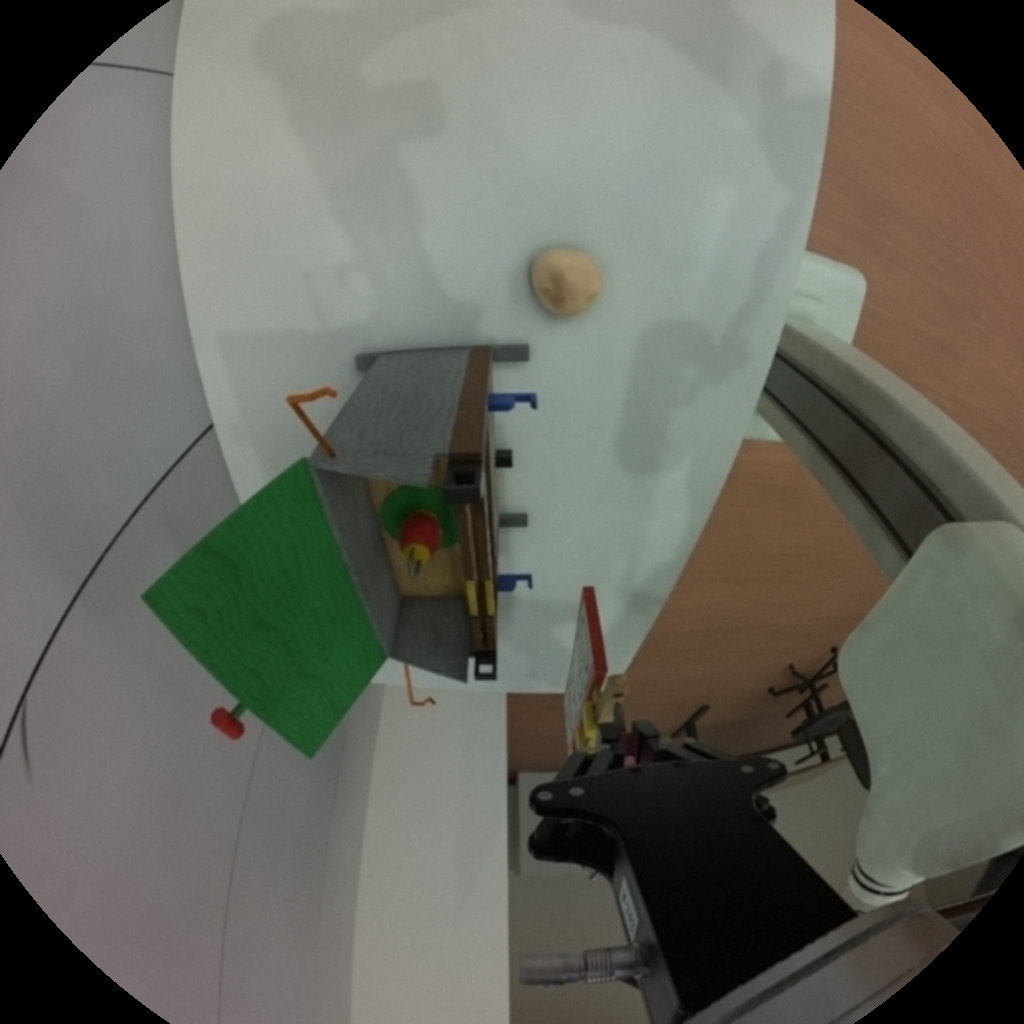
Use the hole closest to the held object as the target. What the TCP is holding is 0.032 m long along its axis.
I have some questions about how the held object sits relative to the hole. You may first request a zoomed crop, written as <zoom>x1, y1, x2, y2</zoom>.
<zoom>550, 660, 660, 770</zoom>
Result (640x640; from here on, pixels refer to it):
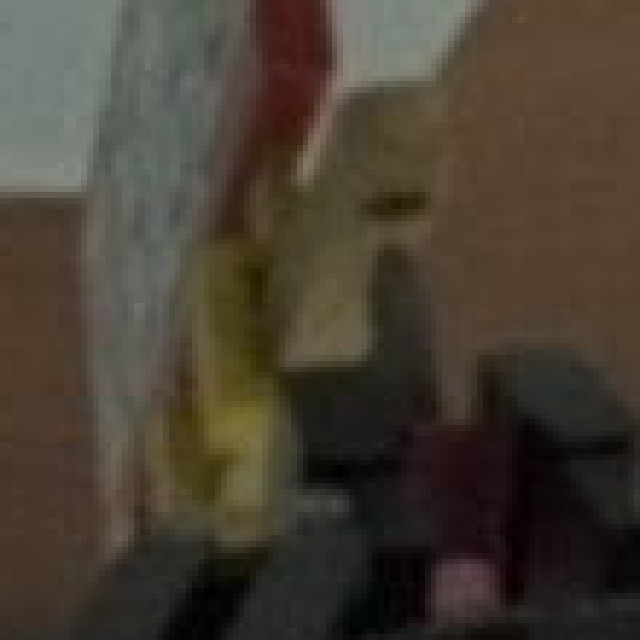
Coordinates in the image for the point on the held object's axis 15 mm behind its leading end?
(410, 403)
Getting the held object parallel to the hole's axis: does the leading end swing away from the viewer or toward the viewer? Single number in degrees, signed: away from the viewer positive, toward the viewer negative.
-1
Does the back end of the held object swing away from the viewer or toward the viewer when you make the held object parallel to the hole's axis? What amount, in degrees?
1° away
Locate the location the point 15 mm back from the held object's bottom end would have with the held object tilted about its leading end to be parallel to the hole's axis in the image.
(415, 404)
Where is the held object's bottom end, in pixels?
(390, 244)
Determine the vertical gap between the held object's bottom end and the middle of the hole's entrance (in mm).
4.5
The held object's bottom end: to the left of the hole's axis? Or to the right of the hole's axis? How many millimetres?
0.4 mm left
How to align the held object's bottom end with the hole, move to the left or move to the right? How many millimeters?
0.4 mm right
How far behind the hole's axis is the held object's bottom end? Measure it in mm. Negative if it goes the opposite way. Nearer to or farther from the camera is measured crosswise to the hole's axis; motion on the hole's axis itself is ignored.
-2.3
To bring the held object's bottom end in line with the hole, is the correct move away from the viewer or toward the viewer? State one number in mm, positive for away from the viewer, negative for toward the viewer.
2.3
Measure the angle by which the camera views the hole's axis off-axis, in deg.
67
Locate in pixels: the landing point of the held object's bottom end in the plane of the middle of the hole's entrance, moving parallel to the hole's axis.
(383, 198)
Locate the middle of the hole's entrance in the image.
(390, 207)
